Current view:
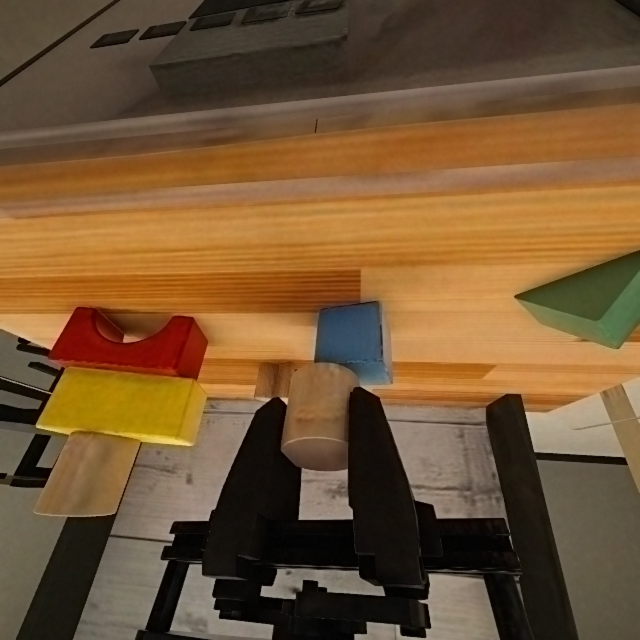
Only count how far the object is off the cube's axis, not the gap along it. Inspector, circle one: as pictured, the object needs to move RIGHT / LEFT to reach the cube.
Right
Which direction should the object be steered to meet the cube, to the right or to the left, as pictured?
It should be steered to the right.
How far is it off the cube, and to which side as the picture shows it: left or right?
13 mm to the left
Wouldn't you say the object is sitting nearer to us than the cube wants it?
Yes
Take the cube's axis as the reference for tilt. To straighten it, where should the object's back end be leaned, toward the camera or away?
It should be leaned away from the camera.
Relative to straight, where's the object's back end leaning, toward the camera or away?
It's leaning toward the camera.
